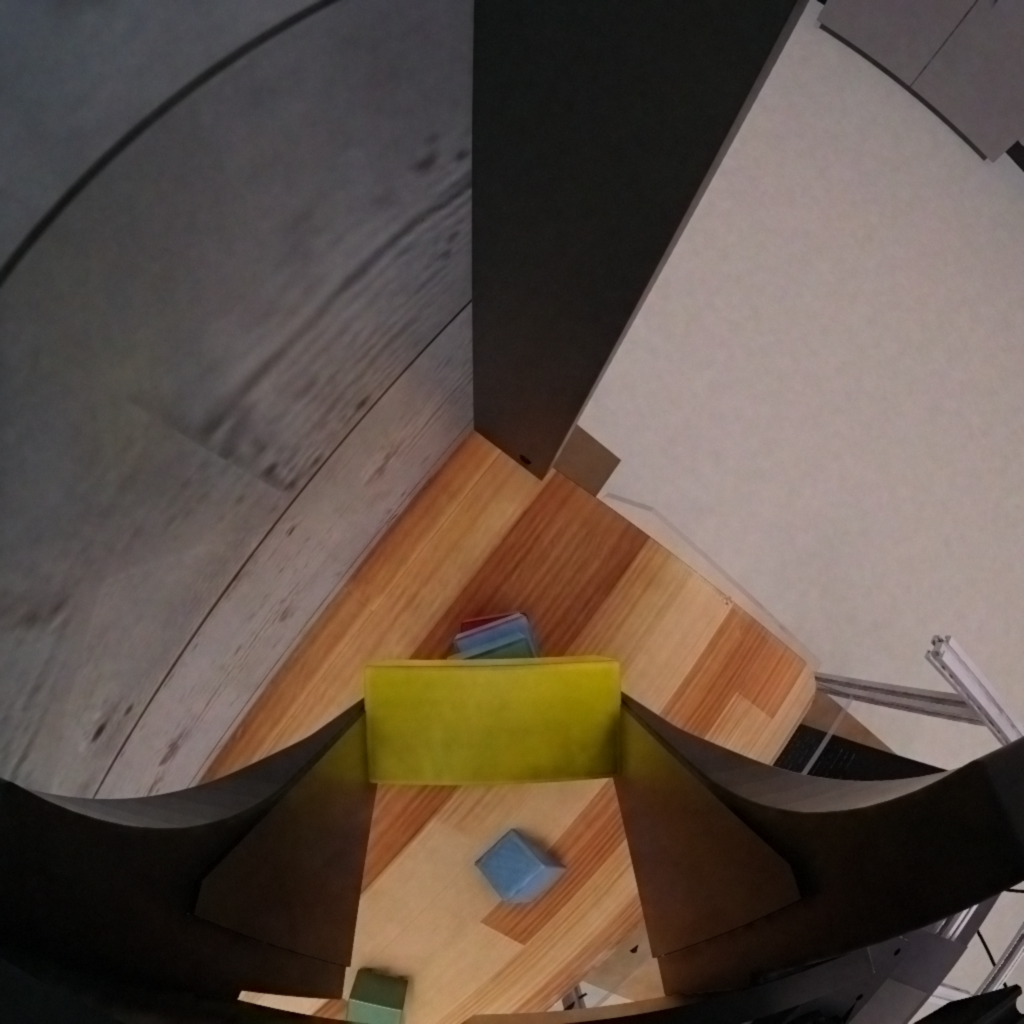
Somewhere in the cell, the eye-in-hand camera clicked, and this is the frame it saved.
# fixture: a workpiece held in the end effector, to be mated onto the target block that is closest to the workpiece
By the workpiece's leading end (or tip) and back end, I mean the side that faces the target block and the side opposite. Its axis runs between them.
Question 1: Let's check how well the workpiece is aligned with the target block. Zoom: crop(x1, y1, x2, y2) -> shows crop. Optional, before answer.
crop(320, 430, 690, 800)
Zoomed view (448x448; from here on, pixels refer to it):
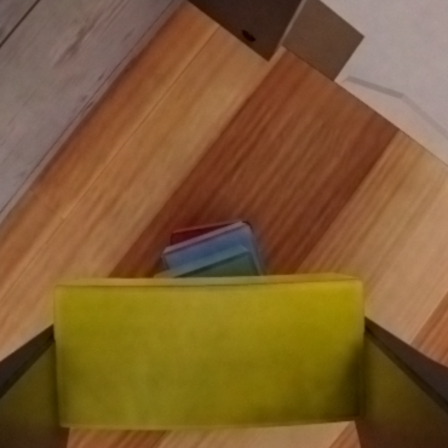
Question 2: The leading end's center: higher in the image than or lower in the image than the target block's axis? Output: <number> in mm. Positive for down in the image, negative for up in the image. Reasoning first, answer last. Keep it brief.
Leading end at (209, 337), target block at (217, 319)
Gap along the axis ≈ 21.8 mm
Pushed straight on, it lands at (207, 321)
Its miss has a component of 1.7 px down in the image
Scale that way ≈ 3.64 px/mm
Offset = 1.7 / 3.64 = 0.5 mm
Answer: 0.5
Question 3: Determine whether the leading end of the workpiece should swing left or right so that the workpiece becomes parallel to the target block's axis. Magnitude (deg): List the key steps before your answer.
Leading end at (209, 337)
20 mm back along its center line: (210, 352)
If it were straight, that would be at (212, 358)
The difference has a component of 2.7 px left
At about 4.98 px/mm, that's 2.7 / 4.98 = 0.5 mm
Its back end leans asin(0.5 / 20) = 1° that way, so its leading end points right
Answer: Left, 1 degree
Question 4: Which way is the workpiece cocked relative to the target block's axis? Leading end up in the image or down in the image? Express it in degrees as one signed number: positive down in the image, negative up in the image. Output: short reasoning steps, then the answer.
Leading end at (209, 337)
20 mm back along its center line: (210, 352)
If it were straight, that would be at (212, 358)
The difference has a component of 5.9 px up in the image
At about 4.72 px/mm, that's 5.9 / 4.72 = 1.3 mm
Its back end leans asin(1.3 / 20) = 4° that way, so its leading end points down in the image
Answer: 4
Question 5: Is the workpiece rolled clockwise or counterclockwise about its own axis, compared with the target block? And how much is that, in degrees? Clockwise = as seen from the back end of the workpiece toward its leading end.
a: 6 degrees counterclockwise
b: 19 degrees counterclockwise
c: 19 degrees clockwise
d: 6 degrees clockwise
c
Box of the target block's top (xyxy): [147, 250, 286, 385]
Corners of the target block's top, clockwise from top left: (147, 287), (250, 250), (286, 348), (185, 385)
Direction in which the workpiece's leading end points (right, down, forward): [-0.04, 0.22, 0.97]
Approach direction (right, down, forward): [-0.06, 0.16, 0.98]
